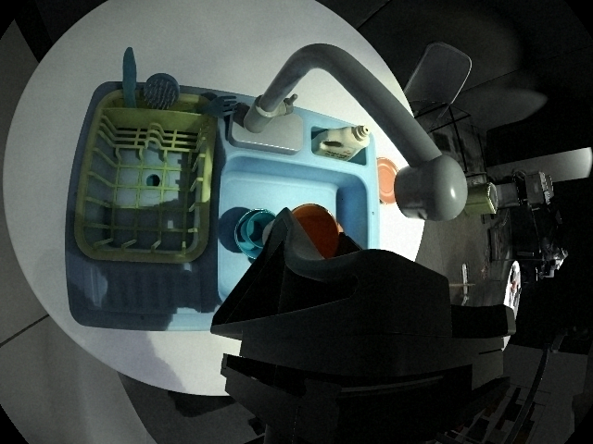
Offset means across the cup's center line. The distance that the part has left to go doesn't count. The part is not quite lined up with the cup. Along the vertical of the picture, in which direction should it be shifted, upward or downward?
Upward
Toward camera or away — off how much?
10.9 mm toward the camera.
